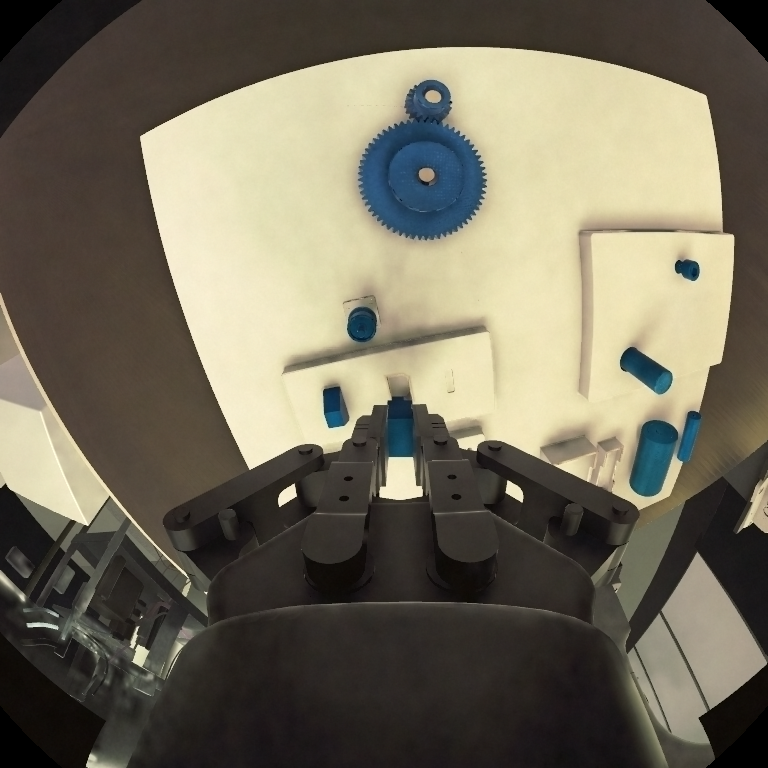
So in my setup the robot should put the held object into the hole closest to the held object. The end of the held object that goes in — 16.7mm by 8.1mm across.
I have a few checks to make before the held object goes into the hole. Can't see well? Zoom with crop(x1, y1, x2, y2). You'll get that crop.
crop(360, 350, 470, 460)
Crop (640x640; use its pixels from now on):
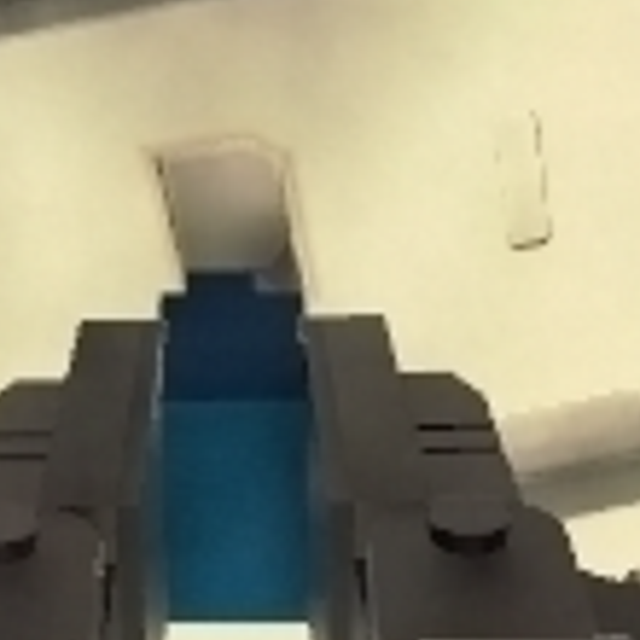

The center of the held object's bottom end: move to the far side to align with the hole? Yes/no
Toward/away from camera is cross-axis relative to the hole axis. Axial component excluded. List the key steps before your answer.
Leading end at [233, 353], hole at [233, 237]
Gap along the axis ≈ 17.3 mm
Pushed straight in, it lands at [218, 262]
Its miss has a component of 21.6 px to the far side
Scale that way ≈ 9.29 px/mm
Offset = 21.6 / 9.29 = 2.3 mm
So: No

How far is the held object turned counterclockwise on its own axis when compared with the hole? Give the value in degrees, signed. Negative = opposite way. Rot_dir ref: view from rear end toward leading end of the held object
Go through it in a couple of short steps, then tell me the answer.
Across its leading end, its midline runs from [188, 354] to [278, 352]
Matched to the hole, that would run from [189, 361] to [277, 345]
So it's rolled about 10° clockwise
So: -10

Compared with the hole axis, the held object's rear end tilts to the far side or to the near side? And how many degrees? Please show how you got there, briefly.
If it were straight, the held object would be seen about 31° from end-on
It's seen about 29° from end-on
Its rear end leans 31 - 29 = 2° to the near side, so its leading end points to the far side
So: Near side, 2°
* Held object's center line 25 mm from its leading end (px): [237, 512]
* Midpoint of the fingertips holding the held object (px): [234, 465]
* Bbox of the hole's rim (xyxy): [158, 140, 302, 332]
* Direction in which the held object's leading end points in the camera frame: [0.03, -0.42, 0.91]
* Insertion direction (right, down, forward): [-0.04, -0.44, 0.90]
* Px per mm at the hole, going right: 10.5
